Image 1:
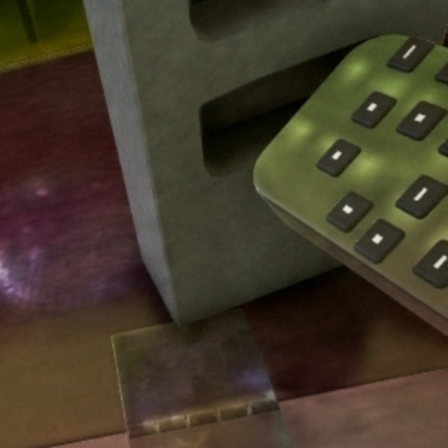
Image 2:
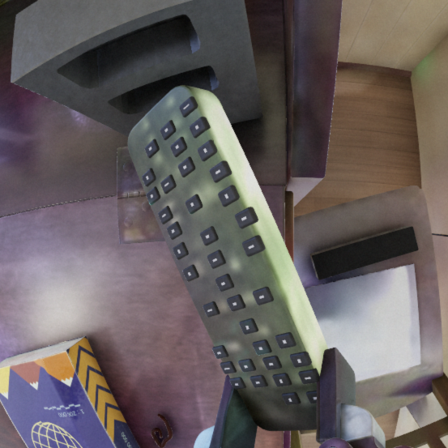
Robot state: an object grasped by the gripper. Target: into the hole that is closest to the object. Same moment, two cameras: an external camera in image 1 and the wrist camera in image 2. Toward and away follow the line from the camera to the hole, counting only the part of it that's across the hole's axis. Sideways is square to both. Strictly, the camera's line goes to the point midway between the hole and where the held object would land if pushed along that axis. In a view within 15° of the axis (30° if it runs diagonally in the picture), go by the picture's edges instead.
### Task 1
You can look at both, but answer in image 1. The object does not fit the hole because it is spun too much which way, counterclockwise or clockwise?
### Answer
counterclockwise

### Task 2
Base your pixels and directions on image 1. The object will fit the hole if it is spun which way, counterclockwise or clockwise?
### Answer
clockwise

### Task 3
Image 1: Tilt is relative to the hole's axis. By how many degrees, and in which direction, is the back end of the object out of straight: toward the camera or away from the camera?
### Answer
5°, away from the camera

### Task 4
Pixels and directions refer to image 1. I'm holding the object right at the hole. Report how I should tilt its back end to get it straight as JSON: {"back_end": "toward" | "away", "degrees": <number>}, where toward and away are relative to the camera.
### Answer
{"back_end": "toward", "degrees": 5}

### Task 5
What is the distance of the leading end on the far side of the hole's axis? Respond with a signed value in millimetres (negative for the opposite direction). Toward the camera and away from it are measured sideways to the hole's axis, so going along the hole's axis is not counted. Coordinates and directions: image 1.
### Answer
-1.9

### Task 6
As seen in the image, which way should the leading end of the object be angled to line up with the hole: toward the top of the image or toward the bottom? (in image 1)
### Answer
top

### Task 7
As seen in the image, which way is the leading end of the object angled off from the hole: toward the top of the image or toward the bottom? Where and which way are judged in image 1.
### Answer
bottom

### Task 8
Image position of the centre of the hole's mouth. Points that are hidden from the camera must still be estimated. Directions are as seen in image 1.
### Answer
[291, 111]

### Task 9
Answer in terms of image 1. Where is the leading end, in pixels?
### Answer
[316, 125]

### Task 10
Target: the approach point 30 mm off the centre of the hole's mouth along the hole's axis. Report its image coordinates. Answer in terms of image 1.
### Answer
[375, 186]

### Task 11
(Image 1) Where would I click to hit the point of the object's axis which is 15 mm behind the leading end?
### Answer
[374, 153]

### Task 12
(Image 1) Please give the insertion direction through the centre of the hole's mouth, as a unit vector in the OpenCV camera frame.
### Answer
[-0.27, -0.63, 0.72]

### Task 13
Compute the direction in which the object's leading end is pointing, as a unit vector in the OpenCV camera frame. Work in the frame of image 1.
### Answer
[-0.46, -0.51, 0.73]

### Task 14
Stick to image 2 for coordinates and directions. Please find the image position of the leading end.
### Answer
[165, 110]

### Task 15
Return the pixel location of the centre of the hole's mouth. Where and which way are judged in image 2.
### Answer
[164, 91]

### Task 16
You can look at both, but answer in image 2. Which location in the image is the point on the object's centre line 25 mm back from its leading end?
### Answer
[187, 159]

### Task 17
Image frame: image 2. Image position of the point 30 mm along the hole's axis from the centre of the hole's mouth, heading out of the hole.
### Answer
[175, 155]

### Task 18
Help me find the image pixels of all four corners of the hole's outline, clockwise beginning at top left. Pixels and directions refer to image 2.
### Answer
[104, 100], [211, 64], [221, 88], [128, 116]

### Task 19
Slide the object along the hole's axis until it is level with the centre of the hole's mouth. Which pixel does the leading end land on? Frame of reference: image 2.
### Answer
[162, 90]

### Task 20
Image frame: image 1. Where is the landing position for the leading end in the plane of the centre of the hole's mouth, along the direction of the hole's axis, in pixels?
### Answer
[291, 103]
